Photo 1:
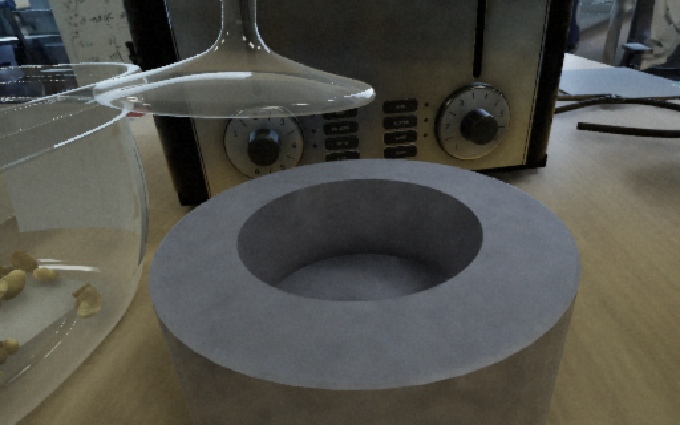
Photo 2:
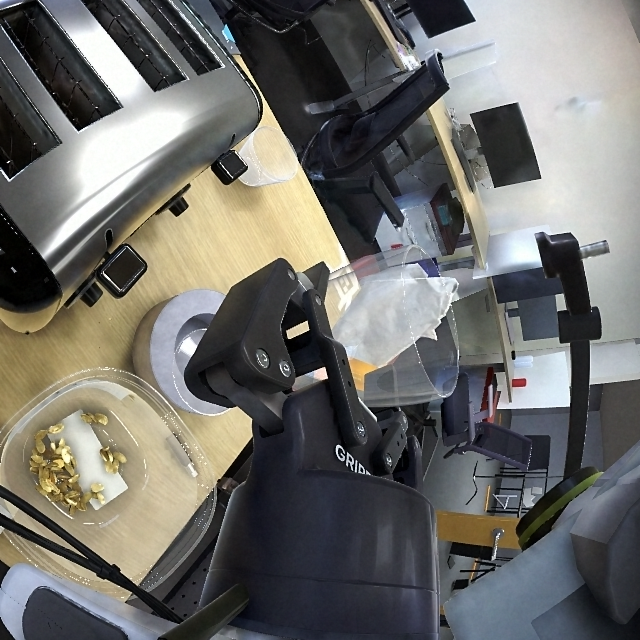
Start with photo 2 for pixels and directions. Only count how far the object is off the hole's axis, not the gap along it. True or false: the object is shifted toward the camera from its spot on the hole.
True

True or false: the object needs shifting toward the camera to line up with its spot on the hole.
False

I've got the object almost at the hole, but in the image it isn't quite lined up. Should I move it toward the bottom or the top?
top

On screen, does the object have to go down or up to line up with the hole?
Up

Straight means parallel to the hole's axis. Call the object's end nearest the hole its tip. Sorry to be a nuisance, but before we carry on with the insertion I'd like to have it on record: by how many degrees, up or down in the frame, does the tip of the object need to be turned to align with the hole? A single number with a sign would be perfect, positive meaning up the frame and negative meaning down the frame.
+6.5°

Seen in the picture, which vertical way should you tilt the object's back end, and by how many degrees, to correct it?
Down, 6.5°

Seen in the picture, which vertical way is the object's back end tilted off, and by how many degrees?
Up, 6.5°
